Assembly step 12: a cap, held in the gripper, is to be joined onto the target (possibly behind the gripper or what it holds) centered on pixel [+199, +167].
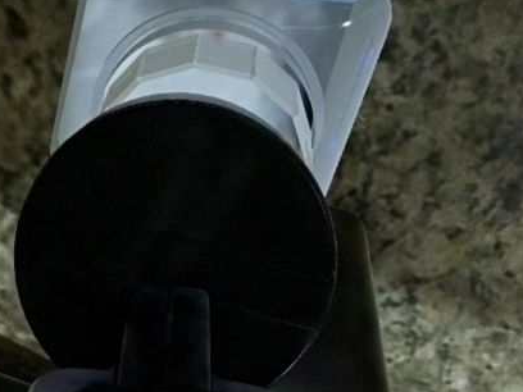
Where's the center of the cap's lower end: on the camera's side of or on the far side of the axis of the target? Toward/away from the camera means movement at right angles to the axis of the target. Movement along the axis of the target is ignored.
Camera's side
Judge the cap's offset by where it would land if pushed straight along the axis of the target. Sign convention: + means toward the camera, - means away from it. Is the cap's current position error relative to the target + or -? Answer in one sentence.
The error is +.
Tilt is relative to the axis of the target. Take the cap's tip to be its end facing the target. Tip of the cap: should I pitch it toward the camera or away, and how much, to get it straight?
Toward, 20°
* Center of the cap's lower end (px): x=176, y=238
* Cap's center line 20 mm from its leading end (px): x=172, y=263
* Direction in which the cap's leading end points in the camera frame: [0.08, -0.19, 0.98]
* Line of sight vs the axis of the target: 28 degrees
